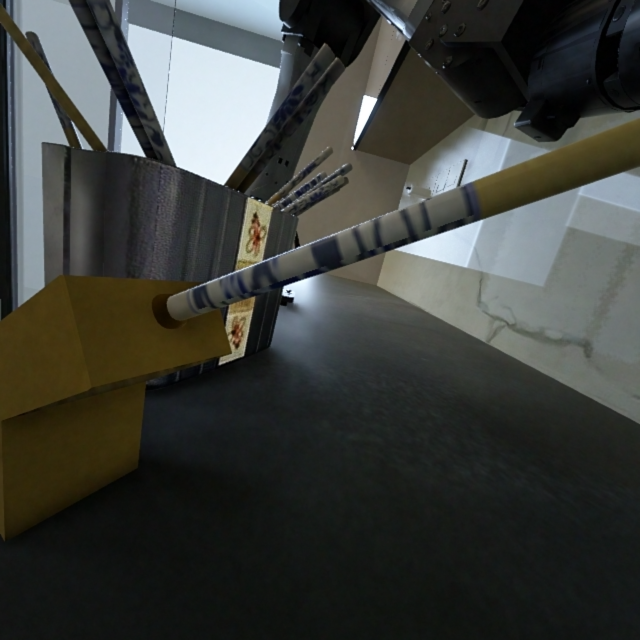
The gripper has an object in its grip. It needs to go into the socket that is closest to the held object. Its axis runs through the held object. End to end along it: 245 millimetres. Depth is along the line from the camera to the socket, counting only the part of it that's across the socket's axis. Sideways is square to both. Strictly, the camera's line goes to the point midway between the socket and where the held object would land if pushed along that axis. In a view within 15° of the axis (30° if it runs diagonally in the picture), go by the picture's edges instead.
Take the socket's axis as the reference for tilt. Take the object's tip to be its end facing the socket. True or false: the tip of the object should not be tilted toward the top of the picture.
True
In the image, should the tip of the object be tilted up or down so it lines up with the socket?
down
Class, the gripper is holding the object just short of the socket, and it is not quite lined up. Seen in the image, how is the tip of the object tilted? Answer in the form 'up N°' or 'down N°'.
up 4°
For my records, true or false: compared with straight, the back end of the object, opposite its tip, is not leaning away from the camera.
False
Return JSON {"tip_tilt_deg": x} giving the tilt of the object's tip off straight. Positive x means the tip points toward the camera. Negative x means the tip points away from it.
{"tip_tilt_deg": 5}
